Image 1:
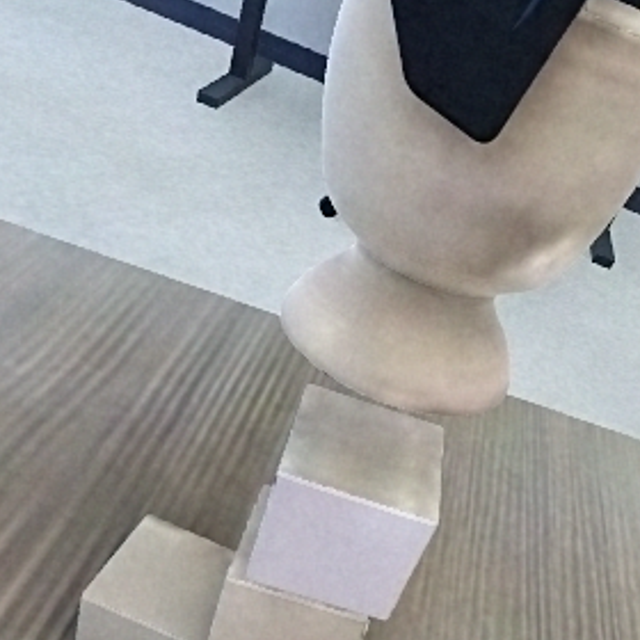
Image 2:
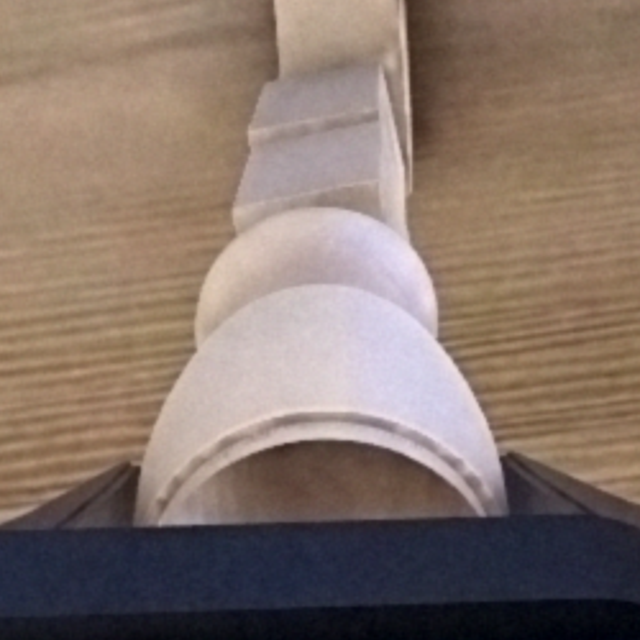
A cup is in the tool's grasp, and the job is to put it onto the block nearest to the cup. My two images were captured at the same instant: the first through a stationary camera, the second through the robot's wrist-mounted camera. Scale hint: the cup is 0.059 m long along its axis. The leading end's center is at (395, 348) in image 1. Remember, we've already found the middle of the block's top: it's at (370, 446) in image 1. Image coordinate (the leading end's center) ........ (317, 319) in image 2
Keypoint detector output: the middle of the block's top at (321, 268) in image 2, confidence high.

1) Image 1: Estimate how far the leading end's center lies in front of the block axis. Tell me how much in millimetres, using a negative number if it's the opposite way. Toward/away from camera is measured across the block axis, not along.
-1.0
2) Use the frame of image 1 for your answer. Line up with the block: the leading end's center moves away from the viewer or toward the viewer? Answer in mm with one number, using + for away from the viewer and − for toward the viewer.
-1.0
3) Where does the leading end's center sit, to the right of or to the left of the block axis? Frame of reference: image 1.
left
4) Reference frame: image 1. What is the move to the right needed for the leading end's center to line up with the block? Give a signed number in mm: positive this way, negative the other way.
2.5
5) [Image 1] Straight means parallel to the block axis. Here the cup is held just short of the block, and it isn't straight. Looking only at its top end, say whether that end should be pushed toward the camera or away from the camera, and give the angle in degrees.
Toward the camera, 4.9°
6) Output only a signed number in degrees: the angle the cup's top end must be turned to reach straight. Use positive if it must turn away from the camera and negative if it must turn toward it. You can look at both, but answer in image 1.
-4.9
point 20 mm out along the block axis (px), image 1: (406, 359)
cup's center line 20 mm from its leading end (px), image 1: (436, 240)
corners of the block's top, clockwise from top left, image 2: (227, 211), (378, 181), (413, 325), (264, 353)
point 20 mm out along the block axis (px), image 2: (313, 331)
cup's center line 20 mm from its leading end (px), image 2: (318, 393)
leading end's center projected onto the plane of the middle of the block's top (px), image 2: (324, 255)
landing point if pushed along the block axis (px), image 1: (359, 437)
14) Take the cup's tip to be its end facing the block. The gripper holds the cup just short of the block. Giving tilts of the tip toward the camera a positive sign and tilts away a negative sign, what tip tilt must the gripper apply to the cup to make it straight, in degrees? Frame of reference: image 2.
+1.7°
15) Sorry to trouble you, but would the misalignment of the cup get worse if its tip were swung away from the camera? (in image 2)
Yes
